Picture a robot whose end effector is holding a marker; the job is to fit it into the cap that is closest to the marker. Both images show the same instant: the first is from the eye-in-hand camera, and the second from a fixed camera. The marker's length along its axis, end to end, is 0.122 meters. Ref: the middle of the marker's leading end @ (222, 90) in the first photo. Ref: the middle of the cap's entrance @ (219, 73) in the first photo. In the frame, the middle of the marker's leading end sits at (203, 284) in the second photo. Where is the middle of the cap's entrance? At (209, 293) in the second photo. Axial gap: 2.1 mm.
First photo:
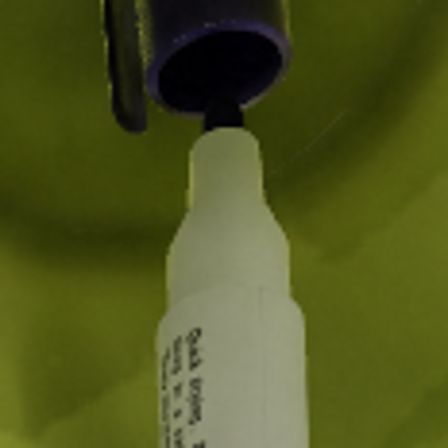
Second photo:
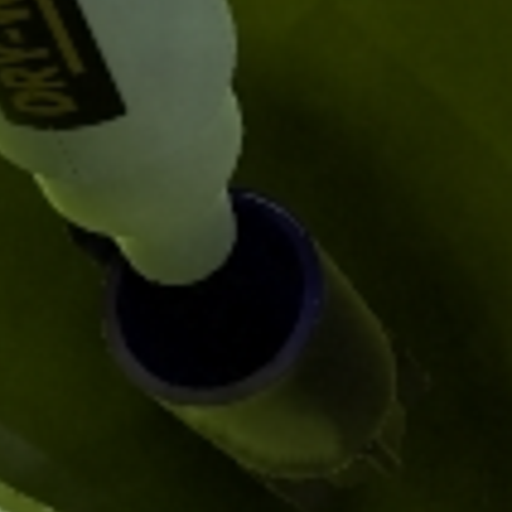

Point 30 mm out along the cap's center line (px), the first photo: (253, 347)
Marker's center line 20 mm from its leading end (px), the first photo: (227, 259)
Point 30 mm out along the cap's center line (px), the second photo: (42, 131)
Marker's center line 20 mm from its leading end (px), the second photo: (135, 136)
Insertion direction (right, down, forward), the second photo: [0.26, 0.28, 0.92]
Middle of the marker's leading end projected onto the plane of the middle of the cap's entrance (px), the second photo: (212, 293)
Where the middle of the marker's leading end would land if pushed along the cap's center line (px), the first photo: (220, 71)

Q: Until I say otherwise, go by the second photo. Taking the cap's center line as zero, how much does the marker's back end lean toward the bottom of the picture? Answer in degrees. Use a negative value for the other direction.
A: -8

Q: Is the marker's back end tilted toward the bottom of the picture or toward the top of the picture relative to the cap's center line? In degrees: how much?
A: 8° up

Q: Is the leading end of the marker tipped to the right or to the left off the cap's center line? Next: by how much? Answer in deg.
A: 6° left

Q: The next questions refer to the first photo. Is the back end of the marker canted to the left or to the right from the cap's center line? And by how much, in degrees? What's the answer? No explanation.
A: 5° left

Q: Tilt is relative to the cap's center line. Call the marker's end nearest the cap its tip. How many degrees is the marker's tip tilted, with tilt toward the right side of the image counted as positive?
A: 5°

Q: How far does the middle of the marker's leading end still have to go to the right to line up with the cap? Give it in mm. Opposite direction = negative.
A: 0
